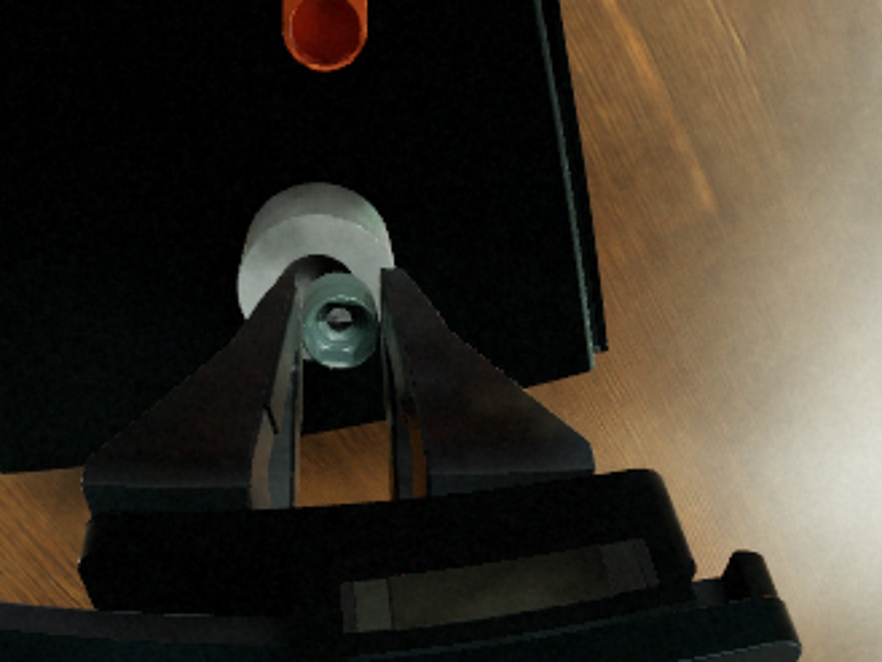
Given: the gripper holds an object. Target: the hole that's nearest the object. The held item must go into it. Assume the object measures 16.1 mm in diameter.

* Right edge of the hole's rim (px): (356, 290)
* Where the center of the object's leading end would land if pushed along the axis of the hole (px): (337, 281)
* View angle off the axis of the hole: 24°
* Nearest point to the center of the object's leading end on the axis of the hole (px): (316, 317)
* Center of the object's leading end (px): (338, 307)
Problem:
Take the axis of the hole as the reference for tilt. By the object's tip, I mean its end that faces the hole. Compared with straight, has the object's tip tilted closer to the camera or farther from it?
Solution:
Farther from the camera.
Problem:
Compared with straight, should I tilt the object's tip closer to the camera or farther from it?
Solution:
Closer to the camera.
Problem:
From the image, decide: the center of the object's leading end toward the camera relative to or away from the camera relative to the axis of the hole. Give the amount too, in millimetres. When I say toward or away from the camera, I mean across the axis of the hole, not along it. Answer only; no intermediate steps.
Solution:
Toward, 2.3 mm
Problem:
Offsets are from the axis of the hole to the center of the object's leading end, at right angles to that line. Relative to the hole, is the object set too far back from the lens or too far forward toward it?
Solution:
Too far forward toward the lens, 2.3 mm.
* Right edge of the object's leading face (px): (375, 307)
